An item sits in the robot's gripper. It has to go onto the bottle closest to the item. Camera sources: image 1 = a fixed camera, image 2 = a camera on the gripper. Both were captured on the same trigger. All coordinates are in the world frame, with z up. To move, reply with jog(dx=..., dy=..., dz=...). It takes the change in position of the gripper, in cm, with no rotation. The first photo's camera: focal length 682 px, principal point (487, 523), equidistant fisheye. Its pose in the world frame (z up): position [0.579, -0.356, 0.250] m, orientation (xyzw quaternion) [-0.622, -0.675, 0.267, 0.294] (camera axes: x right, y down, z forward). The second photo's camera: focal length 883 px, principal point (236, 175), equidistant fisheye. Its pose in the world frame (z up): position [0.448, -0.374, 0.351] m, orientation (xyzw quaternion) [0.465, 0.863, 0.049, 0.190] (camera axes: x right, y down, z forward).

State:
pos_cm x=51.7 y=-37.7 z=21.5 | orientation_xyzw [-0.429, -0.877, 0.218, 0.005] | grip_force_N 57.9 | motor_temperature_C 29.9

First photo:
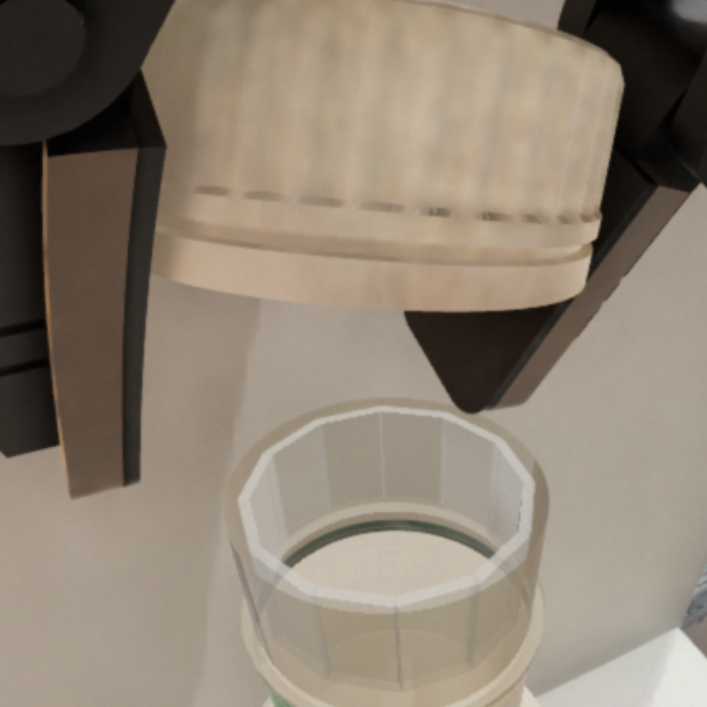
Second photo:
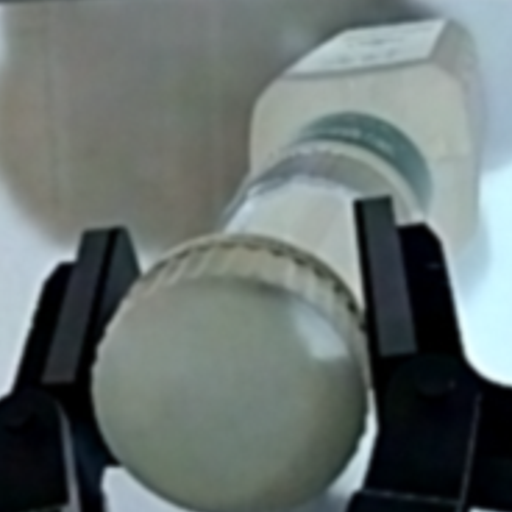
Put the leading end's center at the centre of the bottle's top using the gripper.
jog(dx=-0.4, dy=0.2, dz=-3.2)
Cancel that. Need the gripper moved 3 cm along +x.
jog(dx=3.0, dy=0.0, dz=0.0)
